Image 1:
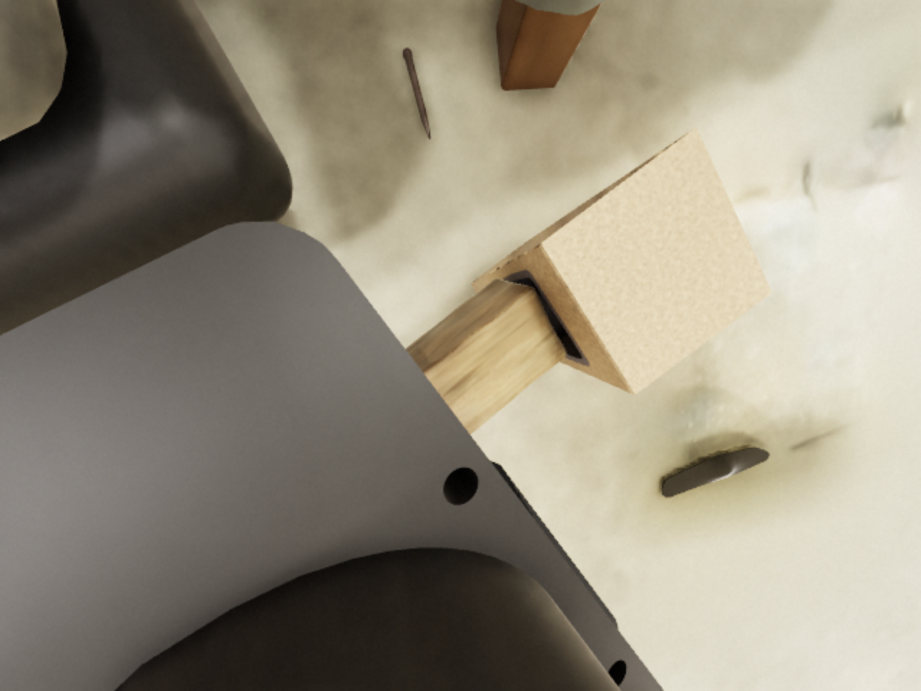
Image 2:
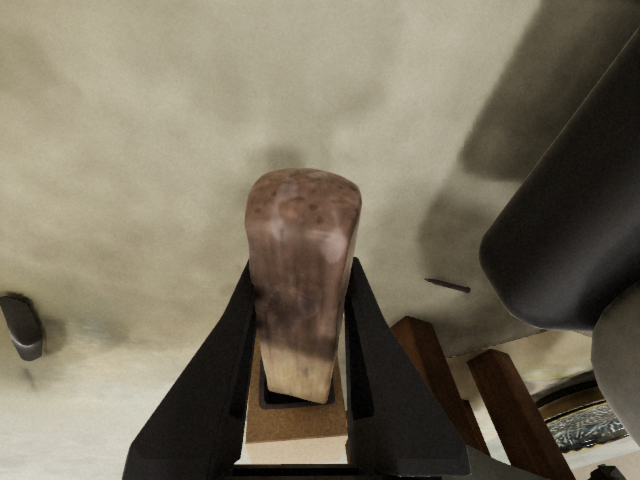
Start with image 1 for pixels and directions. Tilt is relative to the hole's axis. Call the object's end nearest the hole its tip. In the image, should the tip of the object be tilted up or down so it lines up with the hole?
down
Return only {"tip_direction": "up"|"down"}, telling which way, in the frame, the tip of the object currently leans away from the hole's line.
{"tip_direction": "up"}
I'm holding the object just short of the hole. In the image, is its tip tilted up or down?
Up
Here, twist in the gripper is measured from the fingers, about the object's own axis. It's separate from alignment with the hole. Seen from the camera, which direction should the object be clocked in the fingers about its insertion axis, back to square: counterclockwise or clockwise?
counterclockwise
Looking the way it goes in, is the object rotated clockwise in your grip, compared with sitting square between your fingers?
Yes
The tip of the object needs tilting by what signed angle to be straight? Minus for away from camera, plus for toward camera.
+3°
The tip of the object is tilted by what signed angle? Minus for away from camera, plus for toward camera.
-3°
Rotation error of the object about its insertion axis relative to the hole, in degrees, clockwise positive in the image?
+18
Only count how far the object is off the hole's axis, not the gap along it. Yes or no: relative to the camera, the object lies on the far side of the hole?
No
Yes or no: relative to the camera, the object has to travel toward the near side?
No
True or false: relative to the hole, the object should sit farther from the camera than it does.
True
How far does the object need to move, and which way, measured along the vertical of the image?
3.7 mm toward the bottom
